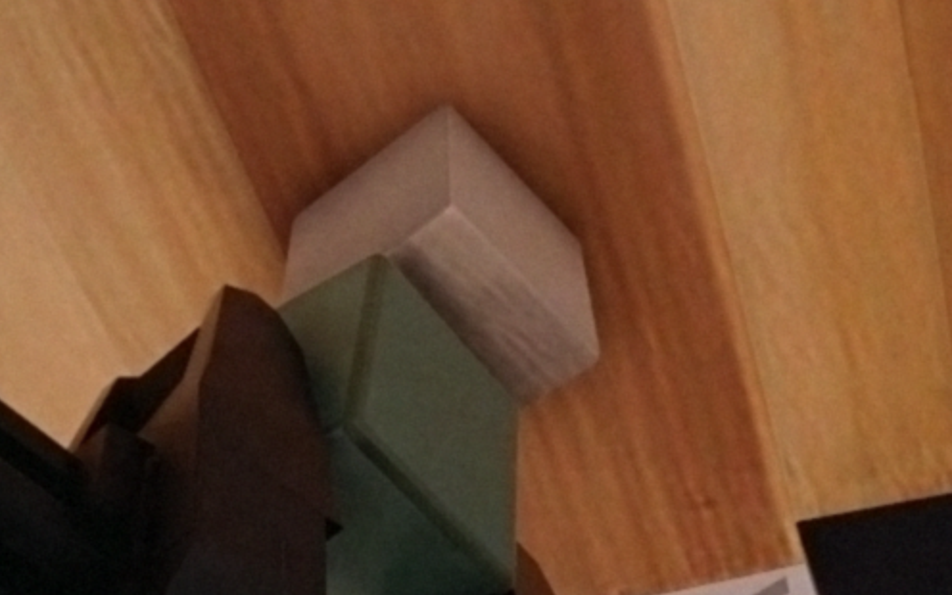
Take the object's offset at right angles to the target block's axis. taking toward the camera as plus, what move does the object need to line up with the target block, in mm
-1.7 mm

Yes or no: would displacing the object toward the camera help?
No

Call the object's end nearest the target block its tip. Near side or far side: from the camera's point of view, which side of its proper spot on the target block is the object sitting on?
Near side

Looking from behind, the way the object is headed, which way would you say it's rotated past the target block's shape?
Clockwise.

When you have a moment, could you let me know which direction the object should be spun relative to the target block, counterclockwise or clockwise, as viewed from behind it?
Counterclockwise

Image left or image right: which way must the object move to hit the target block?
Image right

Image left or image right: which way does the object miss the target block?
Image left

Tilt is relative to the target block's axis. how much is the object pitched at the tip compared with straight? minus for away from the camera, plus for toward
+4°

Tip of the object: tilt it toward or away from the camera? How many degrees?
Away, 4°

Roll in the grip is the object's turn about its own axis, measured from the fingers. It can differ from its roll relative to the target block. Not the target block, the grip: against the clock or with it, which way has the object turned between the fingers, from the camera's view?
with

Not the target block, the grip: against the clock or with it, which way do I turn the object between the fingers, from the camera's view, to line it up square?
against

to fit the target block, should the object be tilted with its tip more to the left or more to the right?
left

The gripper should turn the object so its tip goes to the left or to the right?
So the tip goes to the left.

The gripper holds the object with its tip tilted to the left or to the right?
The tip is tilted to the right.
